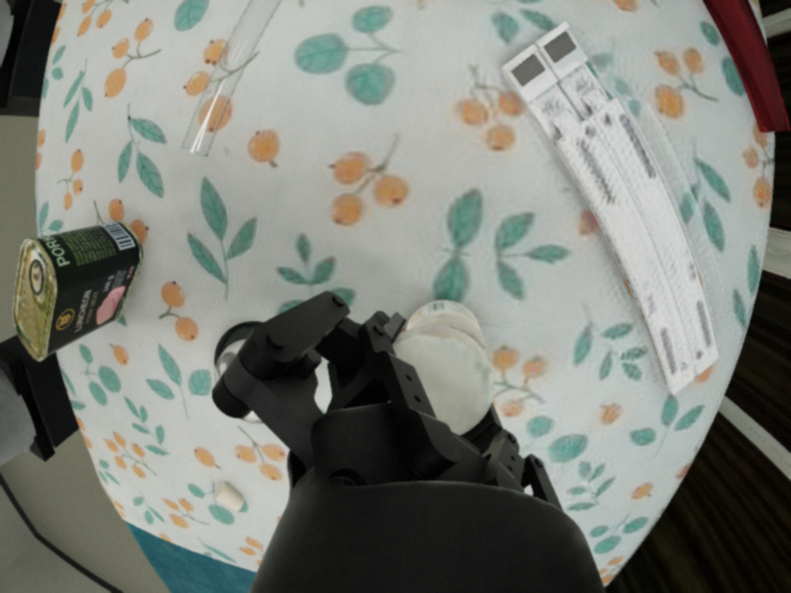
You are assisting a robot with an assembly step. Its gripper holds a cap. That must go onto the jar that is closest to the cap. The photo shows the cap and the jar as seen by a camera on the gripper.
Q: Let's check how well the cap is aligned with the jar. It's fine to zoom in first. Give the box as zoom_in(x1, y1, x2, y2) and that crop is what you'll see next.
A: zoom_in(310, 280, 500, 470)
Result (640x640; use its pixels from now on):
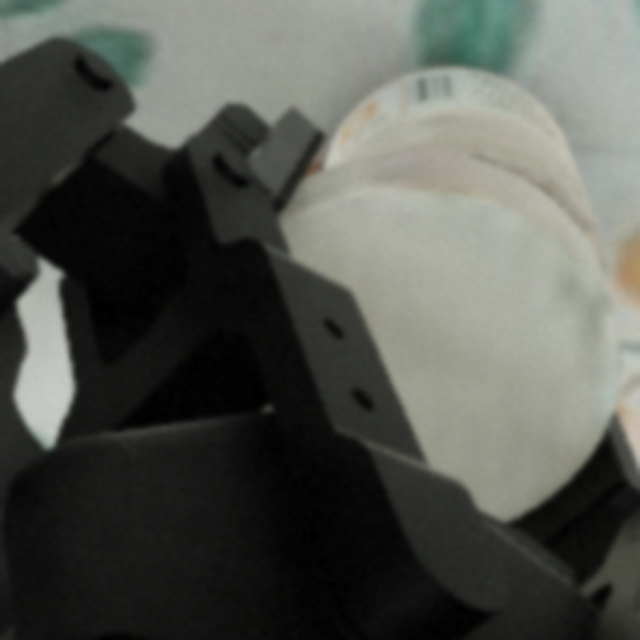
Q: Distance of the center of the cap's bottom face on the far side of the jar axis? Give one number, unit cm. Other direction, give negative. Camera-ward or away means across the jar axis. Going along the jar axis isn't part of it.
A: -0.9
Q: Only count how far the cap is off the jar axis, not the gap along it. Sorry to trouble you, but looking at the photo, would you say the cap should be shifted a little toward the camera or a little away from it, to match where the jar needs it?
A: away
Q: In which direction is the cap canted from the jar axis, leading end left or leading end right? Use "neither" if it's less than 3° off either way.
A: neither
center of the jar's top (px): (460, 296)
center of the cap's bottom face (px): (412, 335)
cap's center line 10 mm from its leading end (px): (412, 372)
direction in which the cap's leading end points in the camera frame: [0.09, -0.28, 0.96]
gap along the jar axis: 2.7 cm
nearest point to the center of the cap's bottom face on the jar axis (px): (470, 383)
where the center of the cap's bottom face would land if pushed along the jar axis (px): (409, 252)
